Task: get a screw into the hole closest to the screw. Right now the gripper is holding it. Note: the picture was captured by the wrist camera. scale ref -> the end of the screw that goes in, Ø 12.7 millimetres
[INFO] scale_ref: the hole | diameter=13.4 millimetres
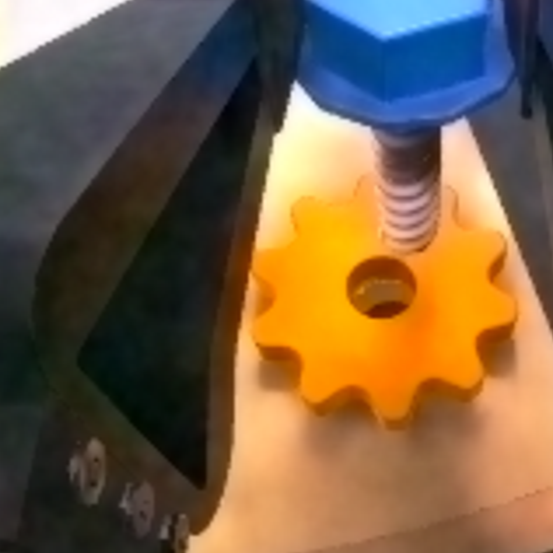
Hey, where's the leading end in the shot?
[409, 230]

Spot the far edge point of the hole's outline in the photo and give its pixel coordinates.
[379, 256]

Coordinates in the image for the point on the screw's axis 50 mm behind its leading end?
[403, 23]

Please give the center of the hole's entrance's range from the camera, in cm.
15.9 cm

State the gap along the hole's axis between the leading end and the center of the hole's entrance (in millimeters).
11.0 mm

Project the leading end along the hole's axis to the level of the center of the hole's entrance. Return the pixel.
[410, 256]

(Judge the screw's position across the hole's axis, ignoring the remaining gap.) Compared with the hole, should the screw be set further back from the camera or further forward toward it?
Further forward

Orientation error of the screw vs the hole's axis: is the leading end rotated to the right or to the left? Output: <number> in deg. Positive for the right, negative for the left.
-1

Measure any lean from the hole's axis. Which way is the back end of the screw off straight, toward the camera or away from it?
Away from the camera, by 8°.

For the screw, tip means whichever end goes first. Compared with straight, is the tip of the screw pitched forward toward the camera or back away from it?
The tip is pitched forward toward the camera.

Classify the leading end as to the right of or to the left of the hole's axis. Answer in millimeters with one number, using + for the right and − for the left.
6.1

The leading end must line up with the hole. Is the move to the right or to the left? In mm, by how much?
Left, 6.1 mm
